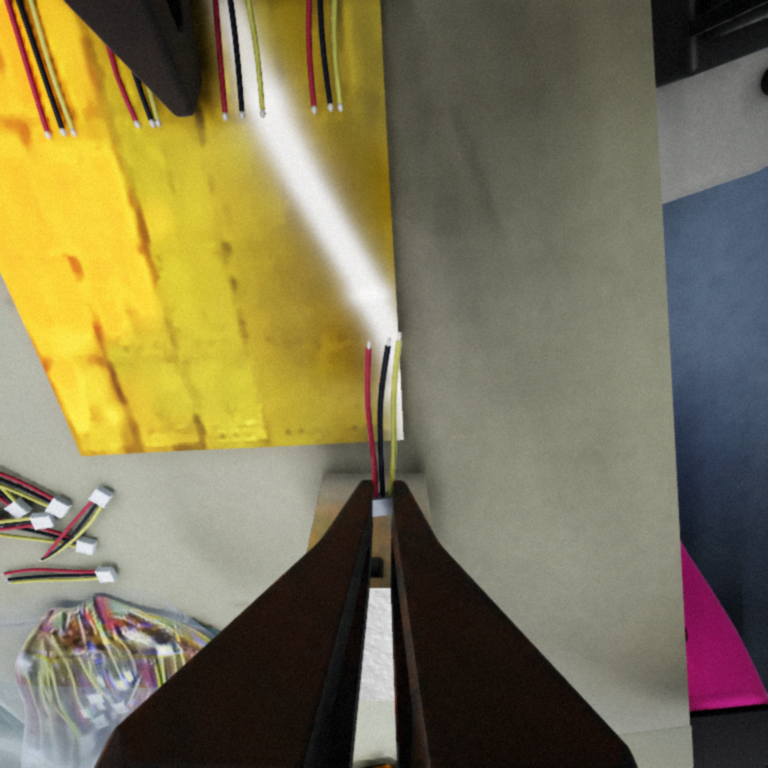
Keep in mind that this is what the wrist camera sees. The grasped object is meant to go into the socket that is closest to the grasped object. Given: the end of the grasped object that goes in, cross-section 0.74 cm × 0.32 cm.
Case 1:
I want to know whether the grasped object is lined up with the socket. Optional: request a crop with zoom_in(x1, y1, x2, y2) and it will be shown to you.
zoom_in(250, 430, 460, 640)
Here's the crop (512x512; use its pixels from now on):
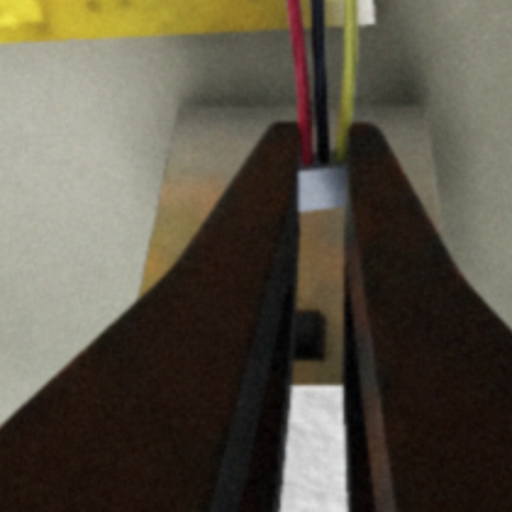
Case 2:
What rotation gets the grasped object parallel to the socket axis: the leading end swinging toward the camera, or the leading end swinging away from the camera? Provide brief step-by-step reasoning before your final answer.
Leading end at (323, 201)
20 mm back along its center line: (325, 59)
If it were straight, that would be at (321, 49)
The difference has a component of 9.2 px toward the camera
At about 5.65 px/mm, that's 9.2 / 5.65 = 1.6 mm
Its rear end leans asin(1.6 / 20) = 5° that way, so its leading end points away from the camera
So: toward
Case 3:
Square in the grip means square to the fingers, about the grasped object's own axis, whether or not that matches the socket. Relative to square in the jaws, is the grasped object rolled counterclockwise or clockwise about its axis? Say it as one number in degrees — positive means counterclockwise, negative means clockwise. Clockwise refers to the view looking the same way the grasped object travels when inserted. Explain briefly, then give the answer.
Across its leading end, its midline runs from (295, 205) to (350, 198)
Square in the fingers, that would run from (294, 201) to (351, 202)
So it's rolled about 11° counterclockwise
So: 11
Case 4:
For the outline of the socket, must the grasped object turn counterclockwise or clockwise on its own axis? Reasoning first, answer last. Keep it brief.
Across its leading end, its midline runs from (295, 205) to (350, 198)
Matched to the socket, that would run from (294, 201) to (351, 202)
So it's rolled about 10° counterclockwise
So: clockwise
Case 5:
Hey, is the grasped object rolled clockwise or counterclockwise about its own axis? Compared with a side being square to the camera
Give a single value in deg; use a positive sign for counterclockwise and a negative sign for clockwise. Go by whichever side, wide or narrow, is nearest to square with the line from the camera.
10
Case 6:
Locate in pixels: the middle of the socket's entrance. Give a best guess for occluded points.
(273, 334)
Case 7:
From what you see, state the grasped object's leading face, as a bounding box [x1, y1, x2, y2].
[293, 189, 353, 214]
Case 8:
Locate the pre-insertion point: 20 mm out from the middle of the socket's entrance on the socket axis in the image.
(268, 203)
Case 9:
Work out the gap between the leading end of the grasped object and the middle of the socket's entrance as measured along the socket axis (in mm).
19.9 mm
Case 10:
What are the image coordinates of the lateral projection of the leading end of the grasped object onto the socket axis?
(268, 204)
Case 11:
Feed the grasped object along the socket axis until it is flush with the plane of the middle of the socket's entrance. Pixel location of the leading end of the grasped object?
(324, 332)
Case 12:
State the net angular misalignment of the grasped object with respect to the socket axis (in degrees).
5 degrees
